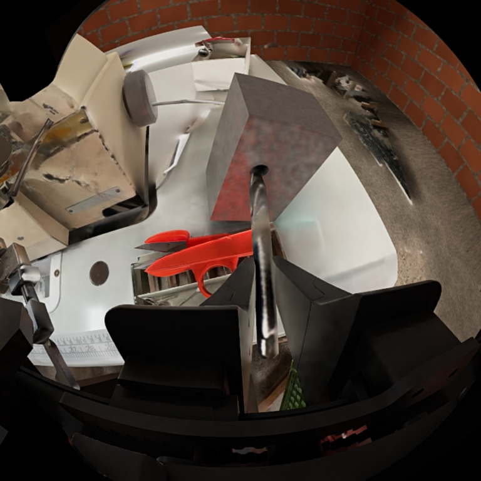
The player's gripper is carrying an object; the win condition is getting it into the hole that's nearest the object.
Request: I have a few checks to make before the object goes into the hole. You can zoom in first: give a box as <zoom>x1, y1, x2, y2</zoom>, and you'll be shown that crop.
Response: <zoom>200, 140, 300, 240</zoom>
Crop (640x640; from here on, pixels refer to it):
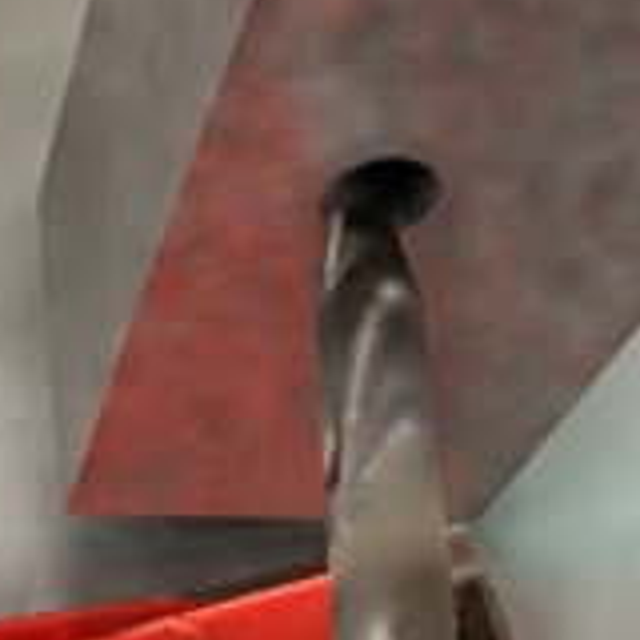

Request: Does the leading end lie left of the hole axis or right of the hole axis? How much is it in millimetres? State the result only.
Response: left, 2.8 mm

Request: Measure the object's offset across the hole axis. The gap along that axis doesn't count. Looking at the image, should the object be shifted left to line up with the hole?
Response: No

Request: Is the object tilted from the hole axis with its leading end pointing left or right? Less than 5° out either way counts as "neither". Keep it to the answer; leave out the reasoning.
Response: right

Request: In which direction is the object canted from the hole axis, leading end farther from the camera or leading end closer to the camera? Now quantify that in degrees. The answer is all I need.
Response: closer, 1°

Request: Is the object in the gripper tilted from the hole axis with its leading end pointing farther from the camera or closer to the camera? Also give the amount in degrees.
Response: closer, 1°

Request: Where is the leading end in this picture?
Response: [360, 221]

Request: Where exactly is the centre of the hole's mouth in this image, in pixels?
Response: [384, 197]

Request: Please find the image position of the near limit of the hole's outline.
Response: [375, 159]

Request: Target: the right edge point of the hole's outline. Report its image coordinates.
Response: [441, 184]

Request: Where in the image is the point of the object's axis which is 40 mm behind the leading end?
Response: [393, 616]

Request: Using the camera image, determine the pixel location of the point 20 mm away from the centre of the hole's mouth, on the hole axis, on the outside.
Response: [427, 368]

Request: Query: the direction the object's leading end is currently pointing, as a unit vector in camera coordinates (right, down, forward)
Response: [-0.03, -0.93, 0.36]

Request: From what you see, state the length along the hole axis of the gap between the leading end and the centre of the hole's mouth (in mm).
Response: 2.3 mm

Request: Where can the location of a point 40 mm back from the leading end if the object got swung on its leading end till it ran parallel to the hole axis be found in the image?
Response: [448, 604]

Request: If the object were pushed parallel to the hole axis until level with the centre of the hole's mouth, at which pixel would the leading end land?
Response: [356, 203]
